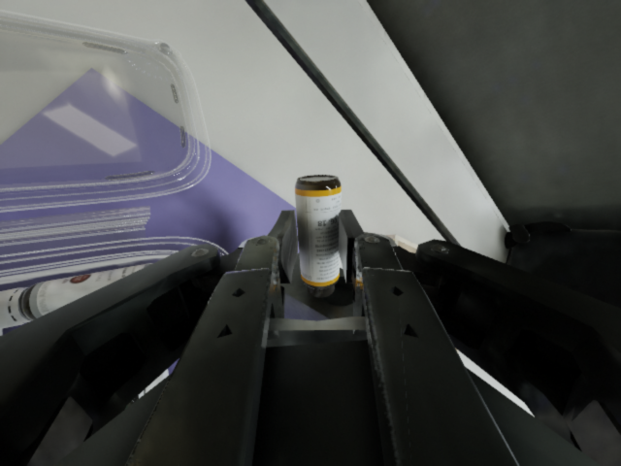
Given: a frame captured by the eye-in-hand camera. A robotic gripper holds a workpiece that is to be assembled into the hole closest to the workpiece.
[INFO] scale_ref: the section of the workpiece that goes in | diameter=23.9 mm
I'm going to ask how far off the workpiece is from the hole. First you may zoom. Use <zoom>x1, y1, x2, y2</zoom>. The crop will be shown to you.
<zoom>260, 160, 440, 340</zoom>
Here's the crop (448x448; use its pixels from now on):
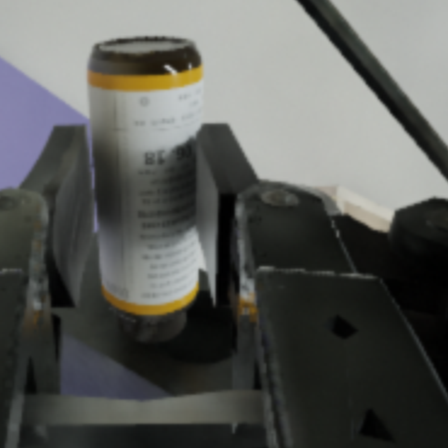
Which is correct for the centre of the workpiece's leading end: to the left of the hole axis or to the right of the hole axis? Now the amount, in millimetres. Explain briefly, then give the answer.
Leading end at (150, 318), hole at (195, 323)
Gap along the axis ≈ 3.0 mm
Pushed straight in, it lands at (150, 326)
Its miss has a component of 45.2 px to the left
Scale that way ≈ 3.8 px/mm
Offset = 45.2 / 3.8 = 11.9 mm
Final answer: Left, 11.9 mm
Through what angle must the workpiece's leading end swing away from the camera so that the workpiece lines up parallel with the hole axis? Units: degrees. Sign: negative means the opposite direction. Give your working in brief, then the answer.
If it were straight, the workpiece would be seen about 45° from end-on
It's seen about 51° from end-on
Its back end leans 51 - 45 = 6° further from the camera, so its leading end points nearer to the camera
Final answer: 6
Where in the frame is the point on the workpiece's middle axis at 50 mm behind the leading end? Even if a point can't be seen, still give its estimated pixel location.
(146, 136)
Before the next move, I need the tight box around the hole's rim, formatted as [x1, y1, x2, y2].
[145, 289, 247, 364]
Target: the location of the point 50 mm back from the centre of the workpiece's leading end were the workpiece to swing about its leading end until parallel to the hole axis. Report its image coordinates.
(145, 145)
